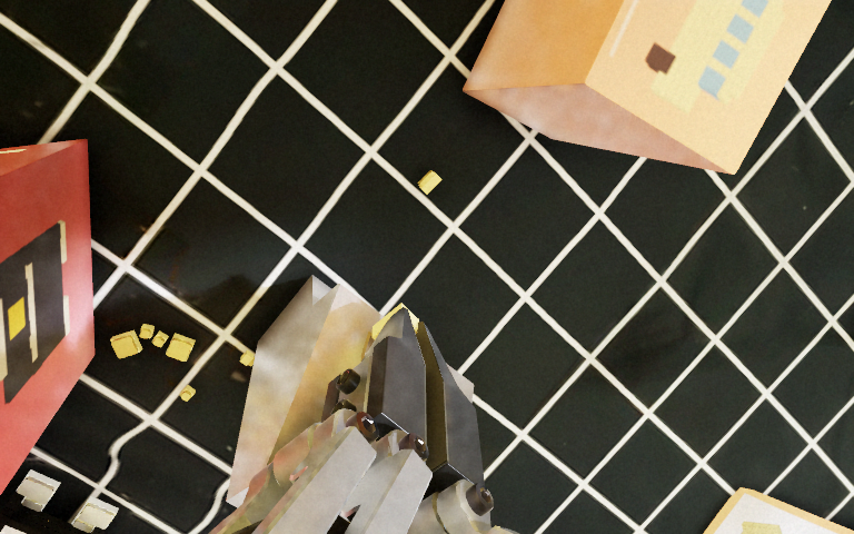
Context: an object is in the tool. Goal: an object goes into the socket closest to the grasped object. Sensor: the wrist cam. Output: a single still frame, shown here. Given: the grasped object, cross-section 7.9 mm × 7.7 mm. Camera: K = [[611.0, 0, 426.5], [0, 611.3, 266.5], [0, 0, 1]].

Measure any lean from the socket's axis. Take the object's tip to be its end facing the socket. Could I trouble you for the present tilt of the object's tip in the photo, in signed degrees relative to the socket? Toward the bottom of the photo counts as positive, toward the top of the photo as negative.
+3°

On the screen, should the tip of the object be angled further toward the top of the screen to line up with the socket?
Yes

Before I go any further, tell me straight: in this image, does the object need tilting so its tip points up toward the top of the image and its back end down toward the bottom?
Yes

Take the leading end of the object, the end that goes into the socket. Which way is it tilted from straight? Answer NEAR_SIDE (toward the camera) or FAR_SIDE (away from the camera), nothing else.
NEAR_SIDE

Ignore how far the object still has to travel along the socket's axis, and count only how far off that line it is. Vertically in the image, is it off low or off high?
High

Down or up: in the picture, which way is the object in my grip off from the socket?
up

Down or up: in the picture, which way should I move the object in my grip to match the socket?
down
